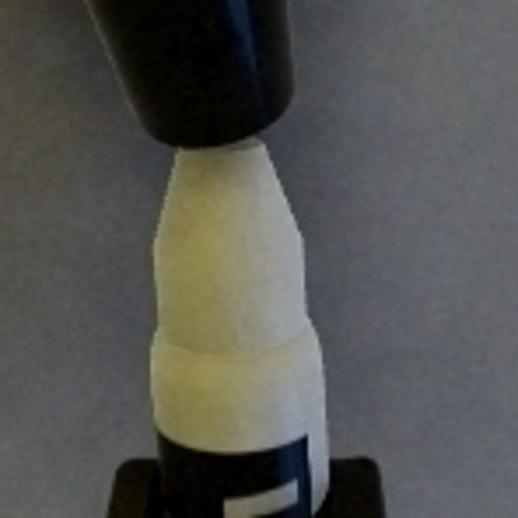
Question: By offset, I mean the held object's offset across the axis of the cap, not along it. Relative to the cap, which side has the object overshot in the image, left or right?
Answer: Left
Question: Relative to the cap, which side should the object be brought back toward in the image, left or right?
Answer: Right
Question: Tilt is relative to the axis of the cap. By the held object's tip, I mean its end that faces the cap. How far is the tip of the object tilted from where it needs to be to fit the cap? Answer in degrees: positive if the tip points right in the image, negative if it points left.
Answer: +11°
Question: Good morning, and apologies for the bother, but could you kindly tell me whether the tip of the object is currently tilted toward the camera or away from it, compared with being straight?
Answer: Away
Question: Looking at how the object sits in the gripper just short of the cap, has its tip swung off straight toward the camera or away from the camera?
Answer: Its tip has swung 26° away from the camera.
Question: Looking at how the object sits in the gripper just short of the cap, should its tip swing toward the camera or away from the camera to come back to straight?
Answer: Its tip should swing 26° toward the camera.
